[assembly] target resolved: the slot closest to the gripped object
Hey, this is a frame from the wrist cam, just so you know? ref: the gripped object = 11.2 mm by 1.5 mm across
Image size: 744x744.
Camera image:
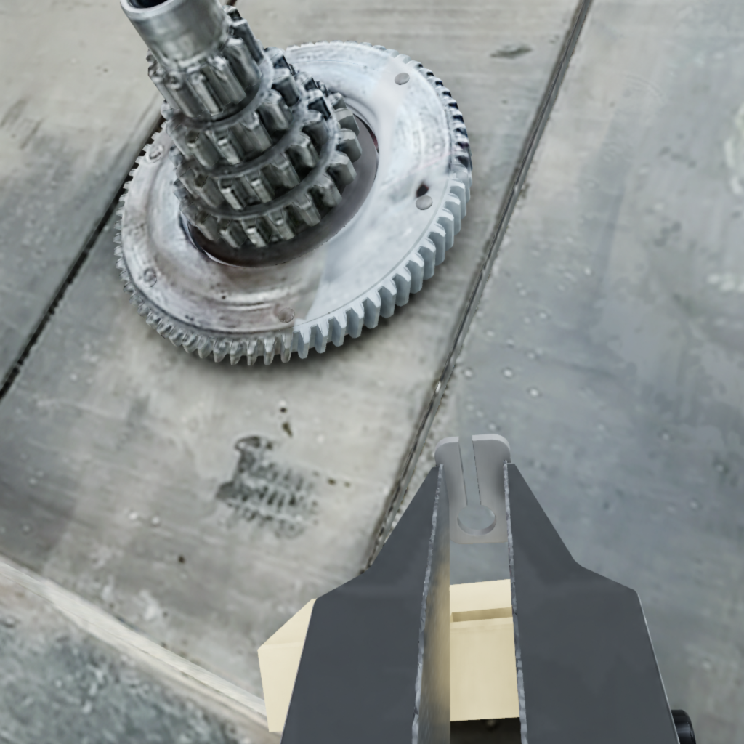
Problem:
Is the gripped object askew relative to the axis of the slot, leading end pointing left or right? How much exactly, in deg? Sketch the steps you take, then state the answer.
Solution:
Leading end at (483, 541)
10 mm back along its center line: (476, 488)
If it were straight, that would be at (473, 478)
The difference has a component of 1.6 px right
At about 6.46 px/mm, that's 1.6 / 6.46 = 0.2 mm
Its back end leans asin(0.2 / 10) = 1° that way, so its leading end points left
Answer: 1° left

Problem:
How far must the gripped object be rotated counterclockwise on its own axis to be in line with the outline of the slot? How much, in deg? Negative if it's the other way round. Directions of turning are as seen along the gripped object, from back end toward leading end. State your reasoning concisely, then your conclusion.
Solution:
Across its leading end, its midline runs from (449, 542) to (517, 539)
Matched to the slot, that would run from (449, 542) to (518, 539)
So it's rolled about 0°
Answer: 0

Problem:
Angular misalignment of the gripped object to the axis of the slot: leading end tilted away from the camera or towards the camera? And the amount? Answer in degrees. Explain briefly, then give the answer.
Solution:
If it were straight, the gripped object would be seen about 79° from end-on
It's seen about 51° from end-on
Its back end leans 79 - 51 = 28° towards the camera, so its leading end points away from the camera
Answer: 28° away
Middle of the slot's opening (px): (497, 613)
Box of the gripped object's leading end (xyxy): [449, 536, 518, 545]
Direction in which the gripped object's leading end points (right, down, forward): [0.17, 0.90, 0.41]
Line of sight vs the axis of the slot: 74°
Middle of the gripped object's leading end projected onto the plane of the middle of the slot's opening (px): (495, 612)
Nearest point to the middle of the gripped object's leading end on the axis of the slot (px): (485, 541)
